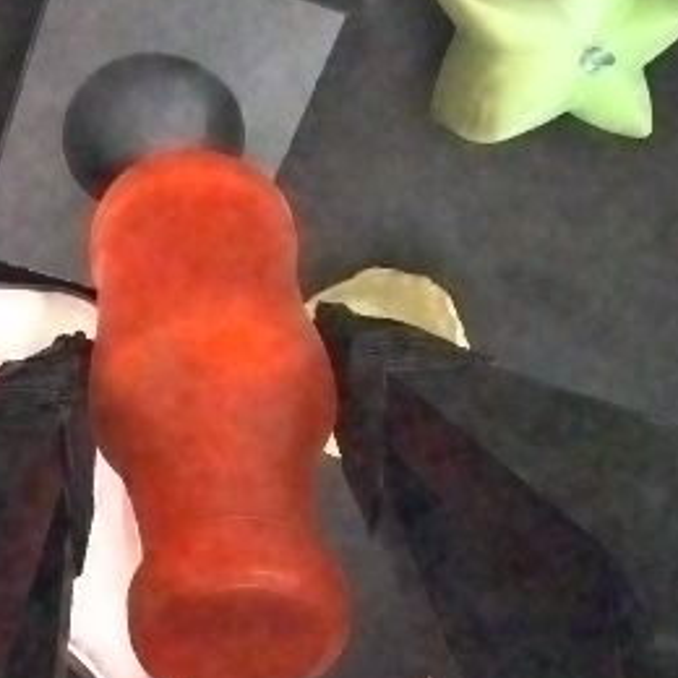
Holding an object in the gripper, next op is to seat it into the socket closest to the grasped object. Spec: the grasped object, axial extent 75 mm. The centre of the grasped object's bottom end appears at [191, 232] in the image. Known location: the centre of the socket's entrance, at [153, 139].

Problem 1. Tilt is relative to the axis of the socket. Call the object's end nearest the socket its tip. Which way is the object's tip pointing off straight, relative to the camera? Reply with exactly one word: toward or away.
toward

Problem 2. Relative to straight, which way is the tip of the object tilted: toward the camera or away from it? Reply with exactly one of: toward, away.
toward

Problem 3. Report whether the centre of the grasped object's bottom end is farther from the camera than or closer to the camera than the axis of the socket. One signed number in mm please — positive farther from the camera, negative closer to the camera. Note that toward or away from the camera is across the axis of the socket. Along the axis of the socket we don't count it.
3.2

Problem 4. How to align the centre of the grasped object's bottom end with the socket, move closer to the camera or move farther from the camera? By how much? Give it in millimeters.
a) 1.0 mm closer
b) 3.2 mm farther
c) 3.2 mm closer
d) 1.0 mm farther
c

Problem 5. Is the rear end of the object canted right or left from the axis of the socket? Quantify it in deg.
right, 1 degree
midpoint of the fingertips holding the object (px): [201, 335]
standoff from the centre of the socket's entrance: 29.8 mm
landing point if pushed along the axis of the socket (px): [182, 153]
